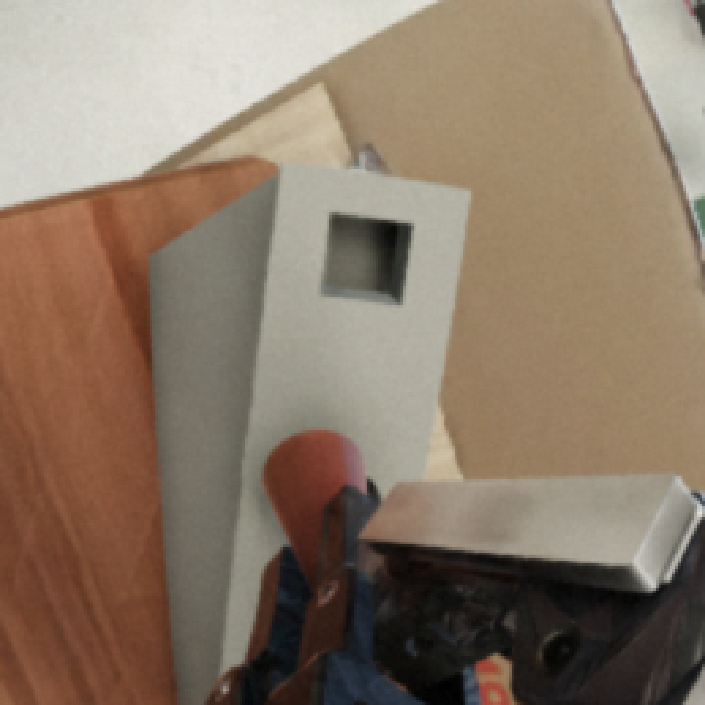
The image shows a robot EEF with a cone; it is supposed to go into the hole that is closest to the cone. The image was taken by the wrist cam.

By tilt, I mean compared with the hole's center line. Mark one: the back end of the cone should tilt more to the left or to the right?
left

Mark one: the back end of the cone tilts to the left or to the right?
right

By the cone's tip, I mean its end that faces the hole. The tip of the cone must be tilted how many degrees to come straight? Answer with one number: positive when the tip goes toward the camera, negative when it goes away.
-17°

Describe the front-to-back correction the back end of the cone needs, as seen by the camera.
Leaning toward the camera

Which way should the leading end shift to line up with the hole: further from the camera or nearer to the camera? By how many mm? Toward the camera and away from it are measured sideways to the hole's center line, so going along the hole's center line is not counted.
19 mm further

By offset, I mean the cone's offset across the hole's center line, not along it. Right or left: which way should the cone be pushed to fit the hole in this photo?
It should be pushed to the right.

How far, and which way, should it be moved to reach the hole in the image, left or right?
3 mm right

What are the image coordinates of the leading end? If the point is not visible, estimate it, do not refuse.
(313, 473)

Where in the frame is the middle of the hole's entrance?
(328, 513)

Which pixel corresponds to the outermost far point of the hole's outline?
(332, 563)

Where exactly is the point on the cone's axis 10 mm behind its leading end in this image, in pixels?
(320, 498)

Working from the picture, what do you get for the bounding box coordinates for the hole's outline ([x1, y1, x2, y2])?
[273, 462, 382, 563]

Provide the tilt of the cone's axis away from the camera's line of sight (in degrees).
37

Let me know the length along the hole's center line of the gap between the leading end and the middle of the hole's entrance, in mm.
19

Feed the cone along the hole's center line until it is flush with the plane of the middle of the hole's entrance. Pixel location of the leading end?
(312, 448)
